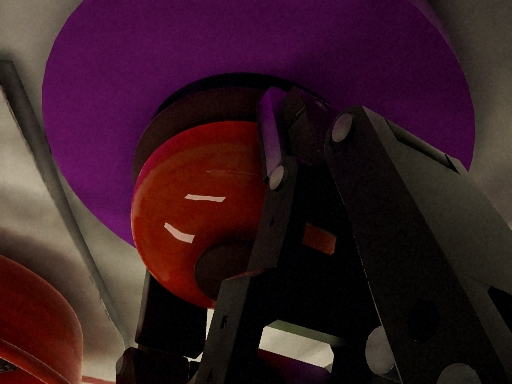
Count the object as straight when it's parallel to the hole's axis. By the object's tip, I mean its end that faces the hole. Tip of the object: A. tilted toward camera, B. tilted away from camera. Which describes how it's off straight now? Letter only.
B
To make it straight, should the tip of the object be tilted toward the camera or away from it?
The tip should be tilted 8° toward the camera.
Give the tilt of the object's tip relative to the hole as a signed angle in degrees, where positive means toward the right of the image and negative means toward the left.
-4°
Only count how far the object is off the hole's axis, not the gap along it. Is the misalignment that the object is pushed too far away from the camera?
Yes
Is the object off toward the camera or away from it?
away
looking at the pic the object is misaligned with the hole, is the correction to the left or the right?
to the right
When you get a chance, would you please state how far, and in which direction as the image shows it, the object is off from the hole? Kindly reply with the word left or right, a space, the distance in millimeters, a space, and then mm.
left 3 mm
